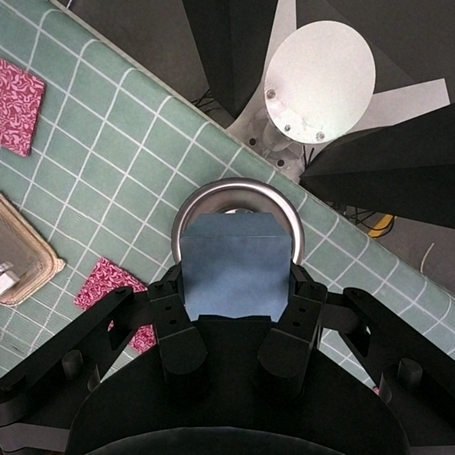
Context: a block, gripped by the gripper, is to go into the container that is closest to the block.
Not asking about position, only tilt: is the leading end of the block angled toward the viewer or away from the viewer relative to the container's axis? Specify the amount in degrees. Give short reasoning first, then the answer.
If it were straight, the block would be seen about 19° from end-on
It's seen about 23° from end-on
Its tail end leans 23 - 19 = 4° away from the viewer, so its leading end points toward the viewer
=> toward, 4°
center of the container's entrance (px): [236, 246]
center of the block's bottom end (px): [236, 248]
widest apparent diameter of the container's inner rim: 130 px
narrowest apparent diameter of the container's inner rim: 124 px
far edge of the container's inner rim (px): [234, 304]
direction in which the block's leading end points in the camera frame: [0.04, -0.28, 0.96]
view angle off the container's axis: 19°
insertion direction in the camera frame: [0.06, -0.23, 0.97]
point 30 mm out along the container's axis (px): [236, 257]

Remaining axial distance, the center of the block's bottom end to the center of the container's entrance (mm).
Can't tell exactly at this size: probably 0 to 21 mm. A closer look would help.
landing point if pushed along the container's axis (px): [236, 246]
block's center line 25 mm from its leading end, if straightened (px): [235, 257]
